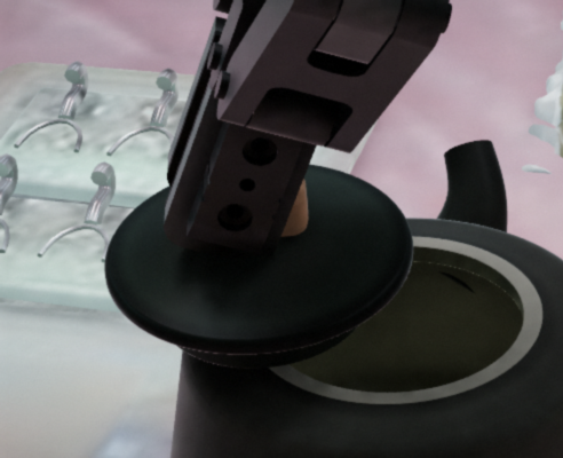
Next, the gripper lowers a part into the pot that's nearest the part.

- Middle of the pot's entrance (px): (395, 315)
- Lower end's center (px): (264, 302)
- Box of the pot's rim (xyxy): [266, 245, 523, 391]
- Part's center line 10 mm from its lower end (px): (259, 261)
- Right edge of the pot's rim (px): (524, 306)
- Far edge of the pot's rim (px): (387, 245)
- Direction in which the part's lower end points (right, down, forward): [0.06, 0.81, 0.58]
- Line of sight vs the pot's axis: 55.6°
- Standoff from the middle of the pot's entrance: 3.1 mm
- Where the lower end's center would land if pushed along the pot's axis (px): (265, 315)
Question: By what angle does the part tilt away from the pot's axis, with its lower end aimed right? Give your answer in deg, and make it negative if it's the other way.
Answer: 0.8
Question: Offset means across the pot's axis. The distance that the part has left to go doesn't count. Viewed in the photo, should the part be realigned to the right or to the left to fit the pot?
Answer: Right
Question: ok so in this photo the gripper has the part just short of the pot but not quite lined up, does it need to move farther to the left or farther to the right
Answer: farther to the right
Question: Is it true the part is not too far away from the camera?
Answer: No
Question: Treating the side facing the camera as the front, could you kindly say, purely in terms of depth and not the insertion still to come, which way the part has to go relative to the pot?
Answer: Toward the front
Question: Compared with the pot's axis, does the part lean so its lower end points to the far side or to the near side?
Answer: Far side
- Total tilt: 3.3°
